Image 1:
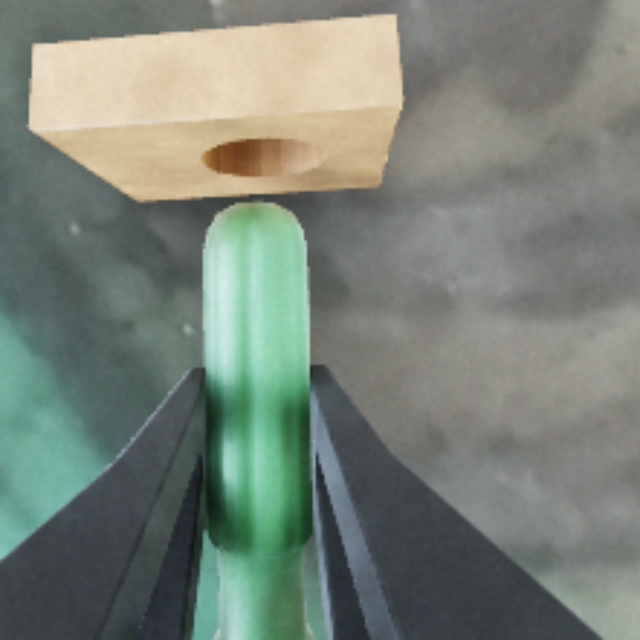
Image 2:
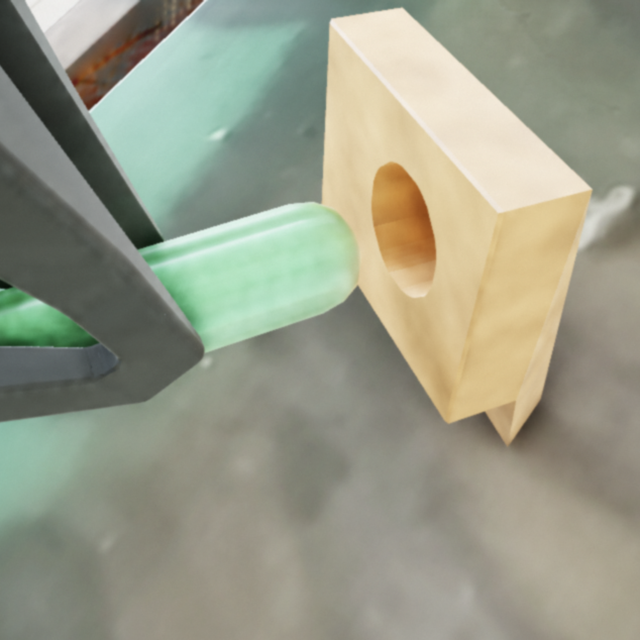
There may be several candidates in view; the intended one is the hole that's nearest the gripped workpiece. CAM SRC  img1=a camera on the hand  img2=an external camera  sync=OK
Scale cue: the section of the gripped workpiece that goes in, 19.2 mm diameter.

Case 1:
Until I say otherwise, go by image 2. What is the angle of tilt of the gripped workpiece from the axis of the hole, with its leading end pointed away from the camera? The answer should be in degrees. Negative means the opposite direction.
-5

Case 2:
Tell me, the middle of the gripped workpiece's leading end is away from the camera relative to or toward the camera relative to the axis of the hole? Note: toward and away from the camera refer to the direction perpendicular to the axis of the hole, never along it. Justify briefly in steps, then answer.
Image 2: leading end at [354, 243], hole at [401, 231]
Image 1: leading end at [254, 202], hole at [264, 159]
Let g be the gap along the axis, d the offset away from image 2's camera, and s the offset downward in image 2
s ≈ 0.1 mm
In image 2 it looks 8.4 mm out along the axis: 0.91 g + 0.41 d = 8.4
In image 1 it looks -2.1 mm across the axis (right is positive): -0.63 d + 0.78 s = -2.1
Solving: g = 7.7 mm, d = 3.5 mm
Answer: away

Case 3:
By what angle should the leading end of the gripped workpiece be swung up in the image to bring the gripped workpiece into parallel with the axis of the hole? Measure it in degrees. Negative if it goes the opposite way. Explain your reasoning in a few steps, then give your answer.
Leading end at [354, 243]
50 mm back along its center line: [66, 335]
If it were straight, that would be at [59, 318]
The difference has a component of 18.1 px down in the image
At about 6.39 px/mm, that's 18.1 / 6.39 = 2.8 mm
Its tail end leans asin(2.8 / 50) = 3° that way, so its leading end points up in the image
Answer: -3
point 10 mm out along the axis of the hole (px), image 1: [265, 211]
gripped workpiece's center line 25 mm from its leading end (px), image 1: [257, 335]
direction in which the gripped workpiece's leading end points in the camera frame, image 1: [-0.03, -0.99, 0.11]
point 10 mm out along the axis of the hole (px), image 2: [348, 244]
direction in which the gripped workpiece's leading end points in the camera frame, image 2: [0.93, -0.31, 0.21]
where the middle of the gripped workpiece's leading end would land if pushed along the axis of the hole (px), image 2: [393, 233]
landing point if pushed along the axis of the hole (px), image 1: [253, 164]
